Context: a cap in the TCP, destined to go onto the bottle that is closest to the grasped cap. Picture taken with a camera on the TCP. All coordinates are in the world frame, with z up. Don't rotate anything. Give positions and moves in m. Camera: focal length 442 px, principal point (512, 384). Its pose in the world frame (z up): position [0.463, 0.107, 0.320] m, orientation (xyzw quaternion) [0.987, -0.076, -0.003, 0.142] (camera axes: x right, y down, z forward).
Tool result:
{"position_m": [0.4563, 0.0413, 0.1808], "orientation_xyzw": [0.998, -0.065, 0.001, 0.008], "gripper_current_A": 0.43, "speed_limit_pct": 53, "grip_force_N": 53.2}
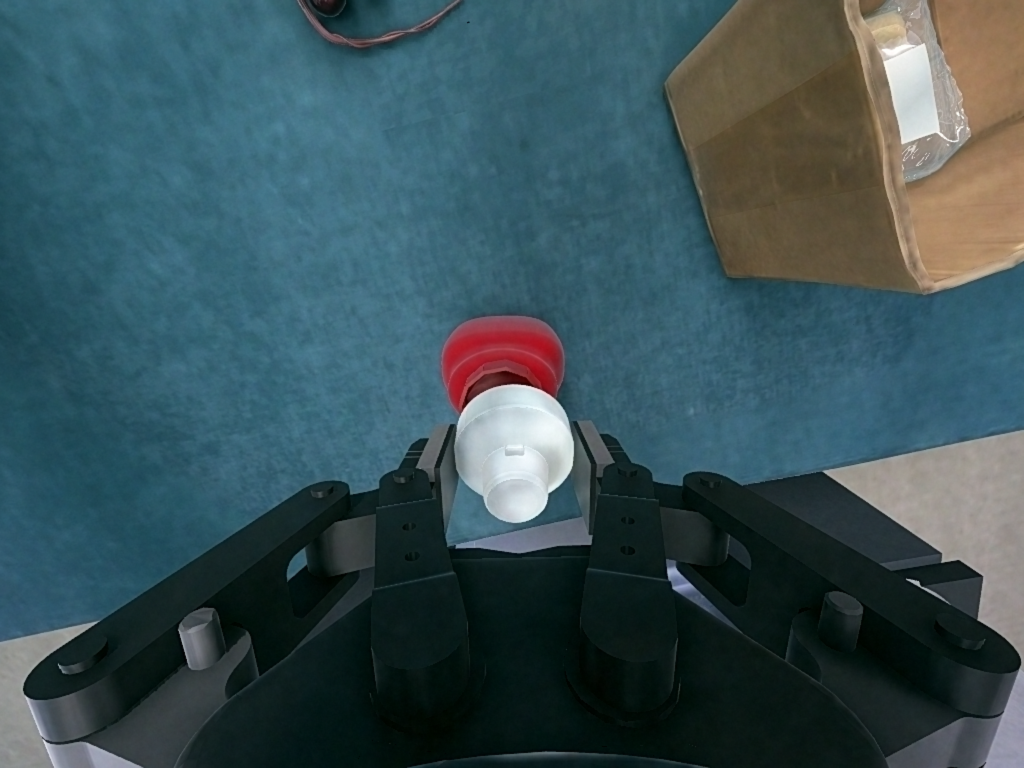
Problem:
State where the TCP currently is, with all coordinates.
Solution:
[0.4563, 0.0413, 0.1808]
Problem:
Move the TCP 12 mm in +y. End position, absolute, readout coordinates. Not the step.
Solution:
[0.4563, 0.0533, 0.1808]
